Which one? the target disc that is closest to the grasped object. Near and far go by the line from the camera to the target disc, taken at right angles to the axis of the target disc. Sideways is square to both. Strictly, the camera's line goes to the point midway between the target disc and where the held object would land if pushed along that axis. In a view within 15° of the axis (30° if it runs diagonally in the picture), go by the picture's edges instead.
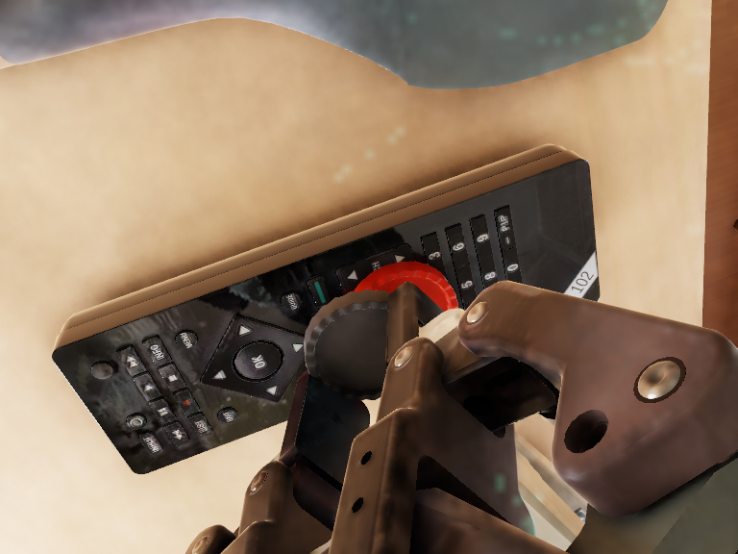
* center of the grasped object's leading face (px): [365, 339]
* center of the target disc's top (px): [405, 319]
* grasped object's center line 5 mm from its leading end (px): [367, 351]
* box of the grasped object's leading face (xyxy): [303, 288, 425, 386]
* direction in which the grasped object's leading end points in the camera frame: [-0.12, -0.53, 0.84]
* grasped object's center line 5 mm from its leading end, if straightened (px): [369, 350]
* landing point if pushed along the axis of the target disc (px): [356, 316]

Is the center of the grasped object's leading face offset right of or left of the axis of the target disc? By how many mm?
left, 12.5 mm

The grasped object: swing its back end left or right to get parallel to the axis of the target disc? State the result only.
right

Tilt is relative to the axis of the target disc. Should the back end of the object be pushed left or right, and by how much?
Right, 7°

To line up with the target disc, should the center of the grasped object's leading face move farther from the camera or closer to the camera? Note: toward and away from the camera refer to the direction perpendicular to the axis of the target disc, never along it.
farther

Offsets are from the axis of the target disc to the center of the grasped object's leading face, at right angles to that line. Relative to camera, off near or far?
Near
